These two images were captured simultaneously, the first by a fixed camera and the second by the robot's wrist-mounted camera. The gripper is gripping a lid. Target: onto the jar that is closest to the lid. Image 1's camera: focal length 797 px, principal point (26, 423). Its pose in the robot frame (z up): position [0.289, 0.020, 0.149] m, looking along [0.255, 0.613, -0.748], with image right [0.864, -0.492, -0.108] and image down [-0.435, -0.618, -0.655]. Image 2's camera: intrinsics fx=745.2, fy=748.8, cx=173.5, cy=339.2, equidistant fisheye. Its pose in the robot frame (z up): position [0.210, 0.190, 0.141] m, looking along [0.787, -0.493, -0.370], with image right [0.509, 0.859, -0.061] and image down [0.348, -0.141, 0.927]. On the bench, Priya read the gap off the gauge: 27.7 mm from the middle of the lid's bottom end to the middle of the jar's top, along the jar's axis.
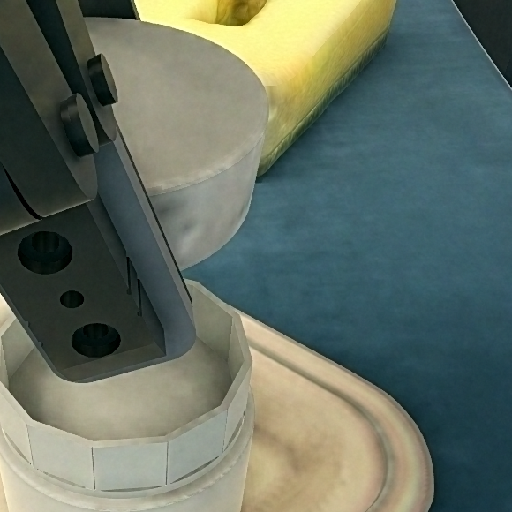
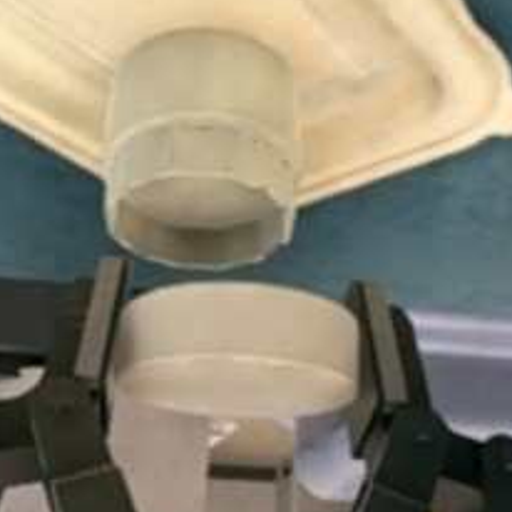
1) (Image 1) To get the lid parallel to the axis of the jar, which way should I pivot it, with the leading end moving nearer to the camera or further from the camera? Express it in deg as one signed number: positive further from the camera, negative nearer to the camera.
-1
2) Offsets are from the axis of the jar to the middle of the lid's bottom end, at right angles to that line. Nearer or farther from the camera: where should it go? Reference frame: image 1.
nearer
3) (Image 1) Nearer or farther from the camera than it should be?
farther
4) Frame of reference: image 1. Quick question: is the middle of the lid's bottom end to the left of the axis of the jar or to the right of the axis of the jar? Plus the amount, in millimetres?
4 mm left
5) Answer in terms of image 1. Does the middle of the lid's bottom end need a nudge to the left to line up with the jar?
no
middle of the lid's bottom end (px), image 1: (84, 185)
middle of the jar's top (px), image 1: (118, 347)
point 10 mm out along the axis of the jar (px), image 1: (116, 306)
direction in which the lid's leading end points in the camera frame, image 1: [0.03, 0.65, 0.76]
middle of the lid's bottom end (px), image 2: (239, 324)
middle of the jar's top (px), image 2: (199, 225)
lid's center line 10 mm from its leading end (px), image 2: (237, 367)
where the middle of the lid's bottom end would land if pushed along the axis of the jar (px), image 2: (242, 219)
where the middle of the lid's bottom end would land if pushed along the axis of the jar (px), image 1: (92, 312)
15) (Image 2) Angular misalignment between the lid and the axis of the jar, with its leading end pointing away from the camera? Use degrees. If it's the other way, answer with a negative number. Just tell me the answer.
-5
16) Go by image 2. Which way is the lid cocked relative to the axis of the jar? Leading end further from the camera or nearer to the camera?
nearer
